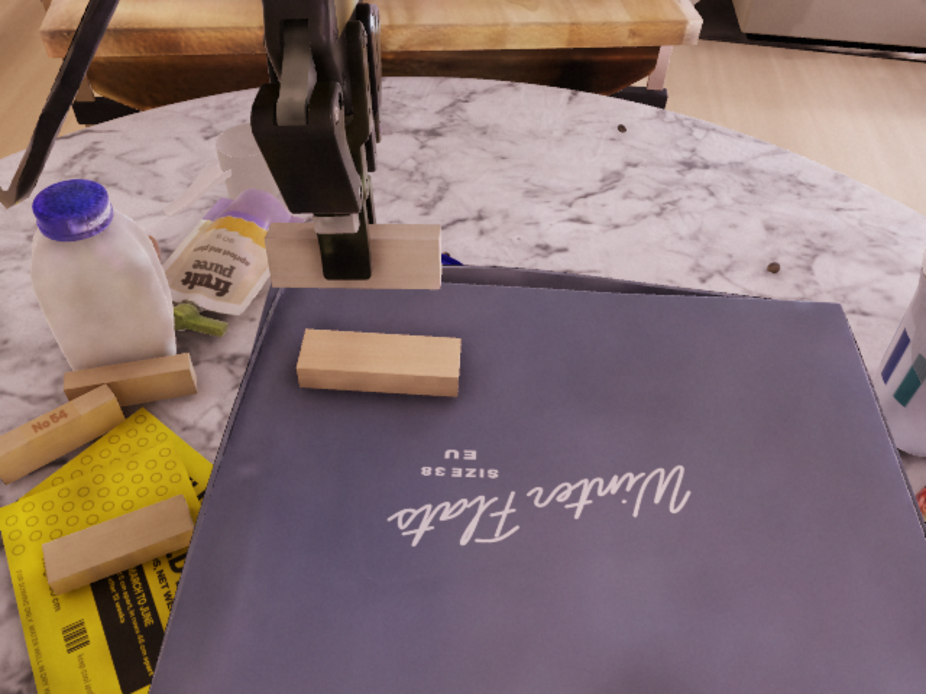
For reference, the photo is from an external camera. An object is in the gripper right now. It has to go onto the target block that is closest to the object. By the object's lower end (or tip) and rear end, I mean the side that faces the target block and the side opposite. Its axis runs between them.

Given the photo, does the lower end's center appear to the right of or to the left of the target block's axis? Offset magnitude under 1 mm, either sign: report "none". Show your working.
Lower end at [357, 280], target block at [380, 352]
Gap along the axis ≈ 33.5 mm
Pushed straight on, it lands at [361, 330]
Its miss has a component of 17.1 px left
Scale that way ≈ 2.1 px/mm
Offset = 17.1 / 2.1 = 8.1 mm
=> Left
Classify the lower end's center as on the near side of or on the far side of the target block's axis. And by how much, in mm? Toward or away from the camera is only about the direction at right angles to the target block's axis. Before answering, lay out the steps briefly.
Lower end at [357, 280], target block at [380, 352]
Gap along the axis ≈ 33.5 mm
Pushed straight on, it lands at [361, 330]
Its miss has a component of 23.1 px to the far side
Scale that way ≈ 1.54 px/mm
Offset = 23.1 / 1.54 = 15.0 mm
=> Far side, 15.0 mm
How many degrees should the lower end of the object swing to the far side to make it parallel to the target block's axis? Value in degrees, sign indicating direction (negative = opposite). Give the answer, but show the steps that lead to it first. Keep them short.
If it were straight, the object would be seen about 47° from end-on
It's seen about 58° from end-on
Its rear end leans 58 - 47 = 11° to the far side, so its lower end points to the near side
=> +11
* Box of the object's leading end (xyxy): [271, 270, 441, 290]
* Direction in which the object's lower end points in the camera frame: [0.00, 0.80, 0.60]
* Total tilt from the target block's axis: 12 deg
